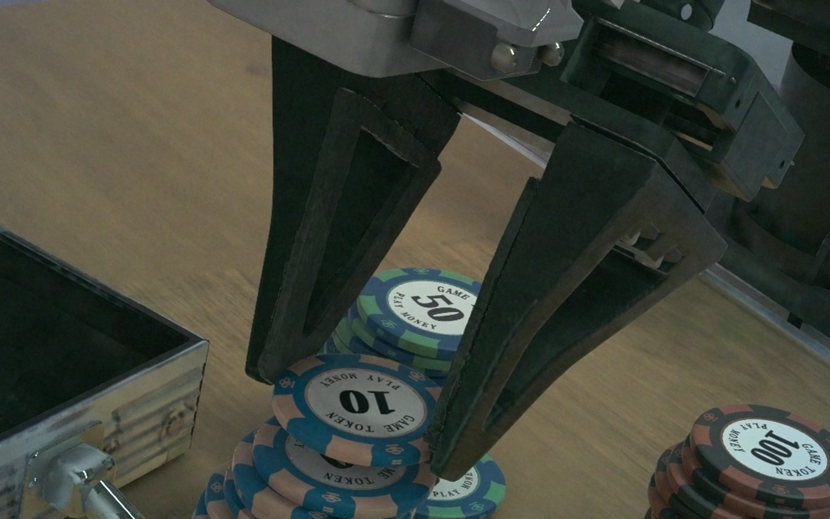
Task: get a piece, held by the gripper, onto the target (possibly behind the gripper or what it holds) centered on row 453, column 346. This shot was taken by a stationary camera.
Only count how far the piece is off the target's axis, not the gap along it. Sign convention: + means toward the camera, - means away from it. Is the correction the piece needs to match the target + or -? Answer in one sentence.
The correction is +.
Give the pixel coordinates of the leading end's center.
(363,414)
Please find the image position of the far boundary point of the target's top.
(357,406)
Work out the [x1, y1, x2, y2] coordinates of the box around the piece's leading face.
[271, 364, 454, 468]
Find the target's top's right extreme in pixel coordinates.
(438,473)
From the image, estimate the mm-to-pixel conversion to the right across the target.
4.7
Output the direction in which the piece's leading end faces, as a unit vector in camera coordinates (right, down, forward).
[-0.18, 0.86, 0.48]
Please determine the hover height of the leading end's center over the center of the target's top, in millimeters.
8
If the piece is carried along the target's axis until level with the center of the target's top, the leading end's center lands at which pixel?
(356,447)
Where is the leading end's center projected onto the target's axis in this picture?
(353,421)
